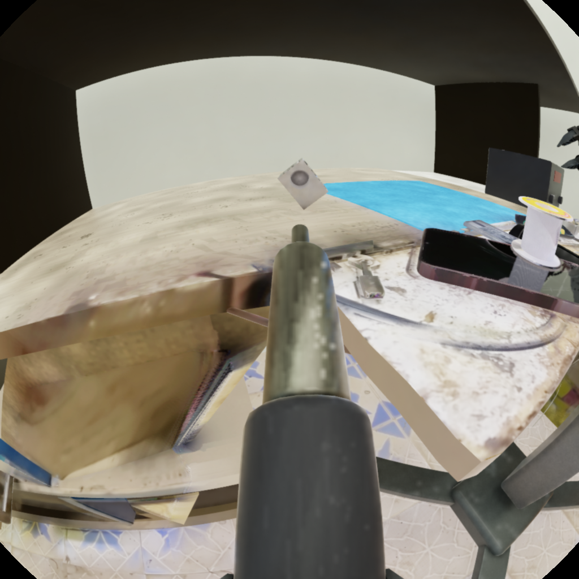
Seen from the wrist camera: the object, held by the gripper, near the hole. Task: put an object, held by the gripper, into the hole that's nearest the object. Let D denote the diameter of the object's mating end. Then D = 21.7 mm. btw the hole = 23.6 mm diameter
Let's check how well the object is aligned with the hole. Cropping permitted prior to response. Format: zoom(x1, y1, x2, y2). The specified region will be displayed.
zoom(190, 150, 470, 430)
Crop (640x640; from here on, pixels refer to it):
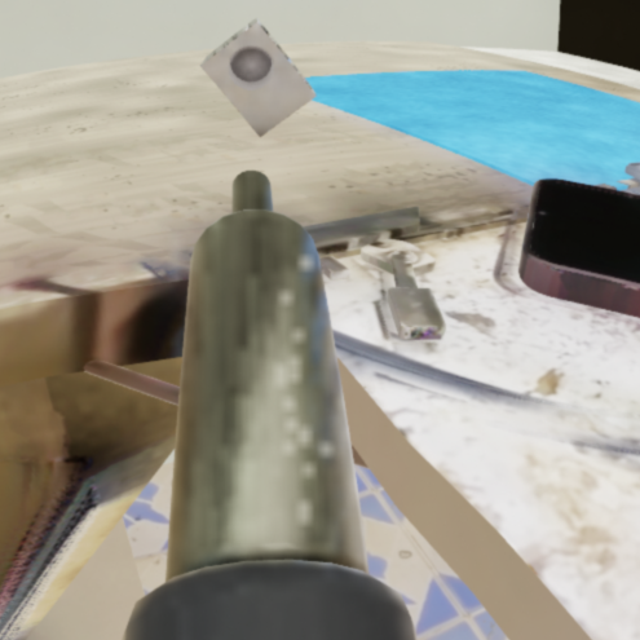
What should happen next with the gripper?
Tilt the object's back end 12 degrees up in the image, pivoting on its leading end. Then push it straight in.
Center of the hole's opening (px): (250, 68)
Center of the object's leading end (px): (251, 186)
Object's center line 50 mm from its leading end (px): (259, 362)
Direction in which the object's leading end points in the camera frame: [0.01, -0.67, 0.74]
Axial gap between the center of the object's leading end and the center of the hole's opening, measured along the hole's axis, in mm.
Hard to tell when looking along the axis: probably 188 to 222 mm. A look from the side would help.
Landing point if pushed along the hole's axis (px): (251, 68)
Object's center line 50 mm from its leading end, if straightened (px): (250, 304)
